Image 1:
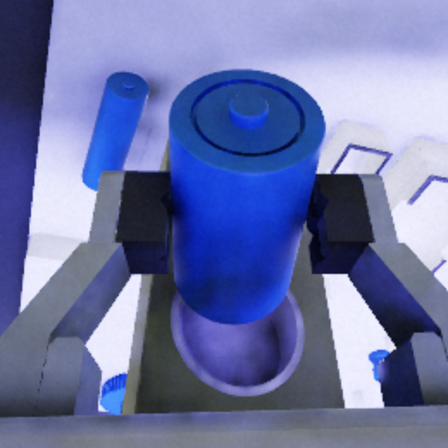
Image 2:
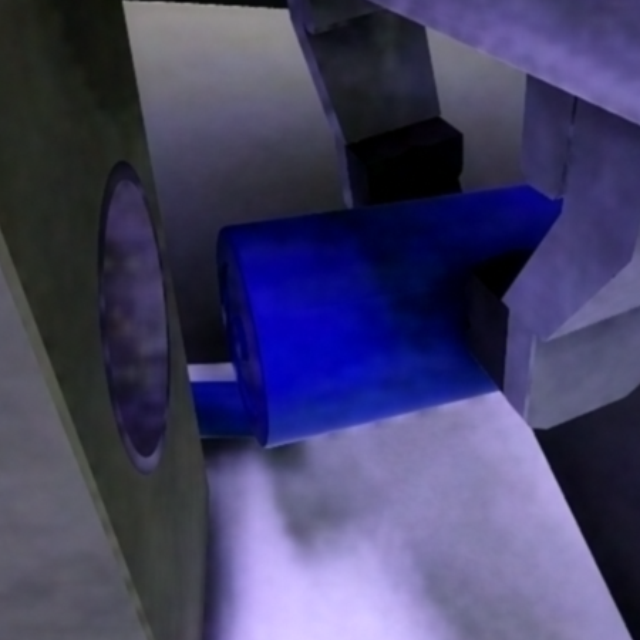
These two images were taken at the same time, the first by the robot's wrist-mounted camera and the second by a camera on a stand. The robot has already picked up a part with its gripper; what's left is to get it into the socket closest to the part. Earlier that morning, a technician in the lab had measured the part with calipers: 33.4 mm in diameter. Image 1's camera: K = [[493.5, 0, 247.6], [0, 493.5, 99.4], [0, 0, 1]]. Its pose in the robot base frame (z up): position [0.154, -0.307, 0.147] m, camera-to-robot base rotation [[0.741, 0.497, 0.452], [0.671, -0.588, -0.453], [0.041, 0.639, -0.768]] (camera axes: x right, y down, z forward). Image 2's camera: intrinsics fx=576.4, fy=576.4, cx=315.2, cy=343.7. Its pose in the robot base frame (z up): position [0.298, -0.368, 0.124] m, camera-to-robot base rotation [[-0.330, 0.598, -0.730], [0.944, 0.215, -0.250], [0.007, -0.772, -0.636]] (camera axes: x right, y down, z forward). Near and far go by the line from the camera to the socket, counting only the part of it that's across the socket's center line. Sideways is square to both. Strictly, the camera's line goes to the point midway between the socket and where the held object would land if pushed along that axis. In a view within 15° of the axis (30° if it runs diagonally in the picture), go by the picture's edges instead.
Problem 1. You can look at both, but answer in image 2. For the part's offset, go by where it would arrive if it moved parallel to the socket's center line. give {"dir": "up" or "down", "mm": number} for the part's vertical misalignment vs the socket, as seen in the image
{"dir": "down", "mm": 3.5}
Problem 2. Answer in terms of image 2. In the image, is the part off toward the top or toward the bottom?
Bottom
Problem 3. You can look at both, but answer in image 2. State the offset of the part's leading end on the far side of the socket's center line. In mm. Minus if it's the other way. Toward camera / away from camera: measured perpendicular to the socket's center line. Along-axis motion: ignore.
+9.2
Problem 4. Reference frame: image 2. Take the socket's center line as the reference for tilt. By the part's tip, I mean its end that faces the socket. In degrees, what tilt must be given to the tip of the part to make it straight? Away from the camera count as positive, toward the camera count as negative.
+10°
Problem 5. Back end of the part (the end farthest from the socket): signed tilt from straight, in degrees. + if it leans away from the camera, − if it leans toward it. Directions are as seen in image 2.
10°
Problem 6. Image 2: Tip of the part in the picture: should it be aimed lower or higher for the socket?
higher
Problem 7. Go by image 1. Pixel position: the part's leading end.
(232, 268)
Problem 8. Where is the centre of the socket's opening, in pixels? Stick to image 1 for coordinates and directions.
(239, 318)
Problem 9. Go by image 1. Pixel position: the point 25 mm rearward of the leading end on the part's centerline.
(238, 212)
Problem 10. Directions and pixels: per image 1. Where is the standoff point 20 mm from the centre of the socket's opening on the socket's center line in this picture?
(261, 282)
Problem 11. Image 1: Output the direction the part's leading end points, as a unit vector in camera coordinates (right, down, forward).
[-0.08, 0.77, 0.63]
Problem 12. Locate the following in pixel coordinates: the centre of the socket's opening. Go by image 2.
(142, 320)
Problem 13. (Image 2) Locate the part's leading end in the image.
(236, 340)
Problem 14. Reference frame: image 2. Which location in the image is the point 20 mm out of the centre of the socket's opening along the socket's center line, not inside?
(293, 312)
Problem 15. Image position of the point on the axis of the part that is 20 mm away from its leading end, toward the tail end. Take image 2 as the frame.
(360, 316)
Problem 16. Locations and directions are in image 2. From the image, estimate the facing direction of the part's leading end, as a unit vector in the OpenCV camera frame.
[-0.95, 0.19, -0.25]
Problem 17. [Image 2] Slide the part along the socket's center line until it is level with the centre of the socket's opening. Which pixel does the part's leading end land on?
(157, 345)
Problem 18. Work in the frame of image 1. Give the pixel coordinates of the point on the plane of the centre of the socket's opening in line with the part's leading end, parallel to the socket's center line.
(222, 289)
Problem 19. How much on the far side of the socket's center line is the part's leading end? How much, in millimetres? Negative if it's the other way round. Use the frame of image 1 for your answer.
+5.0
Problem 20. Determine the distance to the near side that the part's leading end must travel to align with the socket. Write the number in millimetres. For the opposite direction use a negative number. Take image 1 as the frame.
+5.0
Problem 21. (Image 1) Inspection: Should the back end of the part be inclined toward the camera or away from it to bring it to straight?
The back end should be inclined 6° away from the camera.
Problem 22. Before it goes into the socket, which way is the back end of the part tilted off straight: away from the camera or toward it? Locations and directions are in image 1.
The back end is tilted 6° toward the camera.
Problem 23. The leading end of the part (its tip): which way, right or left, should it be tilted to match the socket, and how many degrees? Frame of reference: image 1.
Left, 11°
